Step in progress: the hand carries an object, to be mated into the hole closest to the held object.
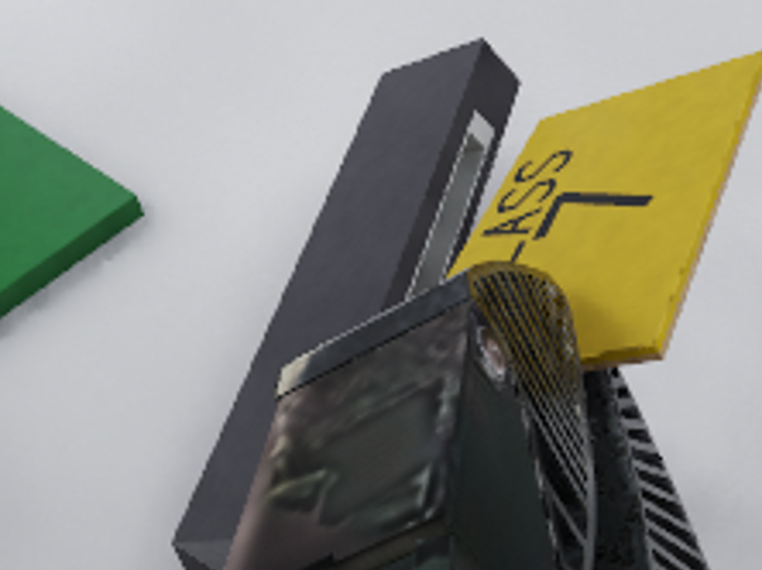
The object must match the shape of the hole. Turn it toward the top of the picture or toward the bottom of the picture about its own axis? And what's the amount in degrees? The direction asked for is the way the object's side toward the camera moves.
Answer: 13 degrees down

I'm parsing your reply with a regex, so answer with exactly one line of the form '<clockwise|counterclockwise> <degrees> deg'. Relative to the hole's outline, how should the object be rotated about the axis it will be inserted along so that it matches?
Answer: counterclockwise 13 deg

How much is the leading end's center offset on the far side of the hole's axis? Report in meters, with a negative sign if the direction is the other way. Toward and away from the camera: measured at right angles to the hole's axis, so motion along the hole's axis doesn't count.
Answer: -0.004

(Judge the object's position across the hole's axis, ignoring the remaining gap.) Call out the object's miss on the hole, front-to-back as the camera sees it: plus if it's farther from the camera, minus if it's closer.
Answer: -4 mm
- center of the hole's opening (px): (424, 290)
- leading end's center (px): (473, 243)
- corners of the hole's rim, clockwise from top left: (469, 131), (486, 149), (368, 487), (345, 469)
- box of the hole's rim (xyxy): [345, 131, 486, 487]
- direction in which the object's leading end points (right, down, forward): [-0.78, 0.27, 0.57]
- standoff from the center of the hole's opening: 0.017 m
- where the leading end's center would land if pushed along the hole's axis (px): (403, 259)
